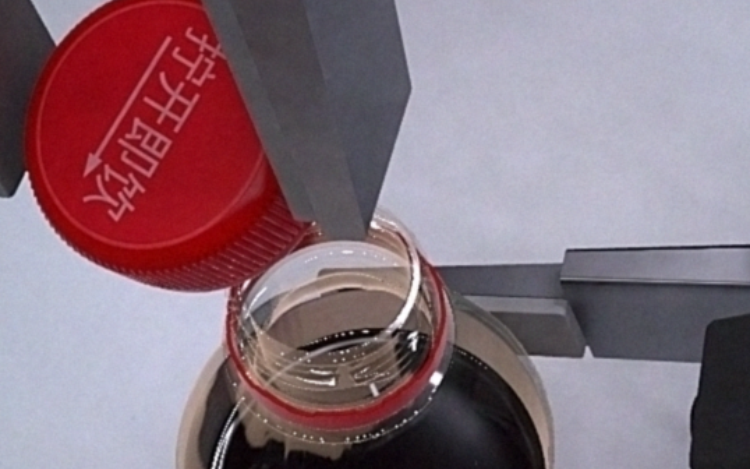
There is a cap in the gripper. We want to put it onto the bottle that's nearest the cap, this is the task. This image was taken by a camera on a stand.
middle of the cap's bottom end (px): (205, 153)
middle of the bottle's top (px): (326, 275)
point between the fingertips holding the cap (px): (178, 145)
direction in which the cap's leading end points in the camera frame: [0.25, 0.16, 0.96]
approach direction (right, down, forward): [0.03, 0.48, 0.88]
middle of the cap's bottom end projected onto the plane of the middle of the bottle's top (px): (257, 307)
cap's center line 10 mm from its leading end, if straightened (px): (186, 97)
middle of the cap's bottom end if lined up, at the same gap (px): (289, 115)
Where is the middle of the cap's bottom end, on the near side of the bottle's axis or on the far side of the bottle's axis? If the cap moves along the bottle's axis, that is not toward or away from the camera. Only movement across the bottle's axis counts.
near side
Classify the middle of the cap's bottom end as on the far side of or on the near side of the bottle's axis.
near side
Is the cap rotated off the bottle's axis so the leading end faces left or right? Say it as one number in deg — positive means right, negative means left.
17
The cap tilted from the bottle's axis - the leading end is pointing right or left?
right
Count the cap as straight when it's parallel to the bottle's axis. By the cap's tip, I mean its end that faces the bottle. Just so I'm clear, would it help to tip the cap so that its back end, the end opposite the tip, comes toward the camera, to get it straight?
No
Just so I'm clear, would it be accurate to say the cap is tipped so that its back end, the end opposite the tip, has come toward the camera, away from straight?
Yes
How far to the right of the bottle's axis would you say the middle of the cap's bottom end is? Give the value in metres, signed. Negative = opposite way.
-0.010
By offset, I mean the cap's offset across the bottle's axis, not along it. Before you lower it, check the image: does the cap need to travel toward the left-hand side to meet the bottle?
No
